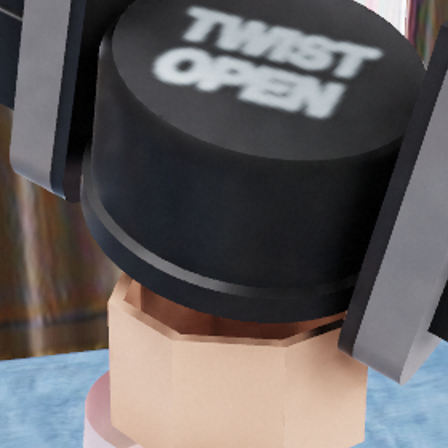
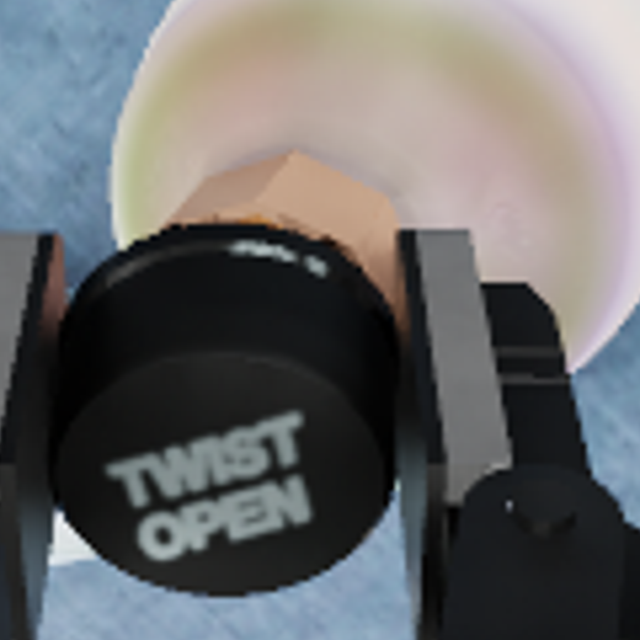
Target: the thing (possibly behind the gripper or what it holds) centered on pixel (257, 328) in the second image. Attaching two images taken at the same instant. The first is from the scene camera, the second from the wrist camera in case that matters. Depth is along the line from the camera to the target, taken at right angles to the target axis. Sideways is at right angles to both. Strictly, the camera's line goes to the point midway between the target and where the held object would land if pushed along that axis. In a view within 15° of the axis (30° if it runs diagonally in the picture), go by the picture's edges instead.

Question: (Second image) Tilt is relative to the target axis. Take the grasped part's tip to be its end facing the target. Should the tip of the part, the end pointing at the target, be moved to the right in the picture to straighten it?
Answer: Yes
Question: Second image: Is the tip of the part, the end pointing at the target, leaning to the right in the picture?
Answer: No
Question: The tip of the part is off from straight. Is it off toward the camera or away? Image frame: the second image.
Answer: toward
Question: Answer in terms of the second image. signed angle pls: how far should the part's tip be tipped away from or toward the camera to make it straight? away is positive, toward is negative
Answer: +3°
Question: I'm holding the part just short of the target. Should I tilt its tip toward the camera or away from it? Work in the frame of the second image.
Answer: Away from the camera.
